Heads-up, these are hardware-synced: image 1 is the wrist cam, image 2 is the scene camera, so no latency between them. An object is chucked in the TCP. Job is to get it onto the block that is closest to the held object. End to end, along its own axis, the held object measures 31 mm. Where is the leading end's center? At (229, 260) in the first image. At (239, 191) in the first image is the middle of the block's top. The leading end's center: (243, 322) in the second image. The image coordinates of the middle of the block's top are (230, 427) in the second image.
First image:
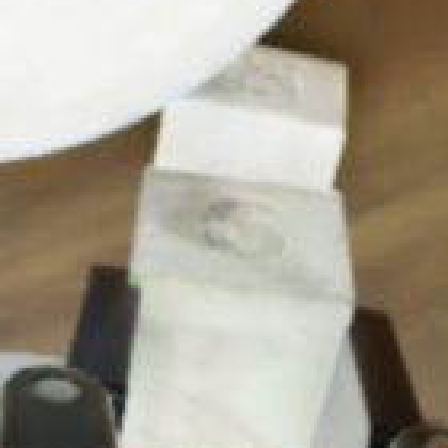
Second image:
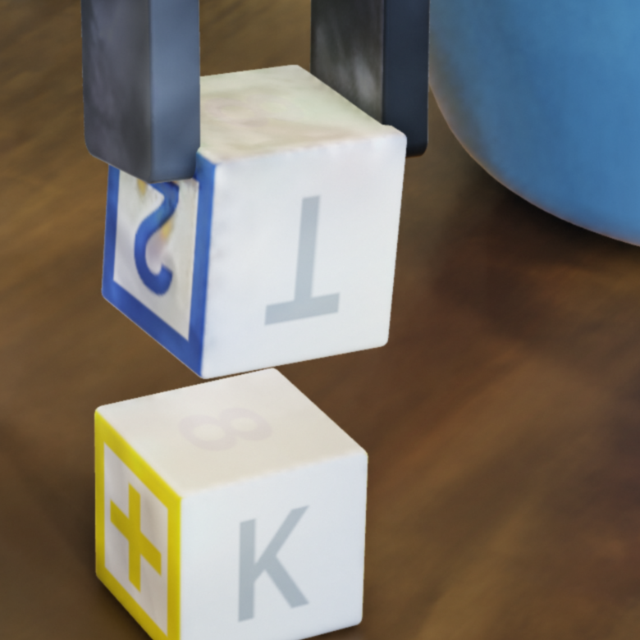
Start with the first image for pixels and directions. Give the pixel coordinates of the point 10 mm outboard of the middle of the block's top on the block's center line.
(233, 221)
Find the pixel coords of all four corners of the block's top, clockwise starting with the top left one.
(165, 91), (348, 131), (307, 284), (136, 247)
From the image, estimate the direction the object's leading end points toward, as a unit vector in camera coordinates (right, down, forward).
[0.02, -0.43, 0.90]
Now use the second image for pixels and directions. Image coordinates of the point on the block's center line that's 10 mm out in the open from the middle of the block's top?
(230, 365)
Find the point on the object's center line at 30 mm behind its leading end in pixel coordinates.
(258, 119)
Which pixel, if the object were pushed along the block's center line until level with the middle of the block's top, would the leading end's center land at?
(241, 435)
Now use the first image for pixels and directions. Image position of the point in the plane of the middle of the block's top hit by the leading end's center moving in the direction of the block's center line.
(239, 205)
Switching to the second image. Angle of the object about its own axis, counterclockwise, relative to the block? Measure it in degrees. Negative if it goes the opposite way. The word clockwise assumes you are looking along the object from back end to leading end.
3
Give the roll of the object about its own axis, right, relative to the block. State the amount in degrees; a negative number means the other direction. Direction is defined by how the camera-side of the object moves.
3
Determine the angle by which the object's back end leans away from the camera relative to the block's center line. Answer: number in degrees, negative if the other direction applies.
3
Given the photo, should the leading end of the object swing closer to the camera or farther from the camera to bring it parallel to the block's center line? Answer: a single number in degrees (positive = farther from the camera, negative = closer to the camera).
3
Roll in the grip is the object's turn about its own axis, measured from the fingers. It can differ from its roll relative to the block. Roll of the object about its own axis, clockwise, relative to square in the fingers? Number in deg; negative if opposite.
-3
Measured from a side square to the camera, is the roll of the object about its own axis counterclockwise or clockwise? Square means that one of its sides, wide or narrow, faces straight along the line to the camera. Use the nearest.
Counterclockwise
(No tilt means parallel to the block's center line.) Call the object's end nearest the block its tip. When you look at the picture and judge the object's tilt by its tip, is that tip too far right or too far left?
The tip is too far left.
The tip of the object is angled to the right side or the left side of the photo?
It is angled to the left side.
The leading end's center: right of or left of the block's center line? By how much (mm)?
Right, 1.7 mm
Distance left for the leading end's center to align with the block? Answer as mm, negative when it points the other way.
1.7
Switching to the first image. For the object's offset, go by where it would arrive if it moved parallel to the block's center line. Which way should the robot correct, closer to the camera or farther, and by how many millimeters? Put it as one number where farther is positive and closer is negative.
-2.6 mm
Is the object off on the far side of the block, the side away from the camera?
Yes
